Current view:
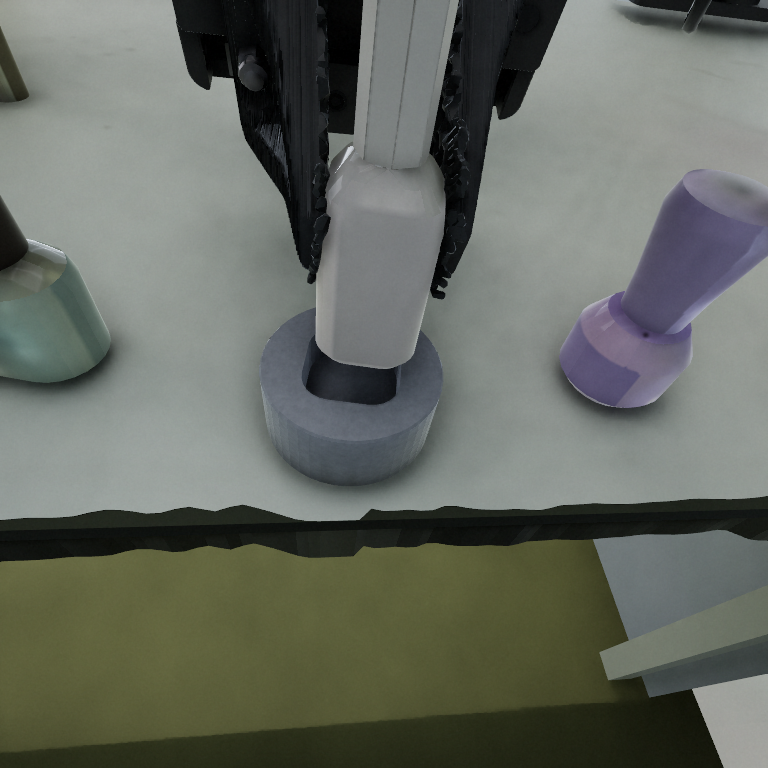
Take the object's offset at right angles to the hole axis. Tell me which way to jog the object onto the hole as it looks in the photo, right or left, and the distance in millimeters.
Left, 2 millimeters

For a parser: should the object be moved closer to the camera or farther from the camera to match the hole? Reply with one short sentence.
It should be moved closer to the camera.

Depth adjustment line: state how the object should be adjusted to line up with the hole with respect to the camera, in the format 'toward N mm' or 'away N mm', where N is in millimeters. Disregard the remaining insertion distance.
toward 2 mm
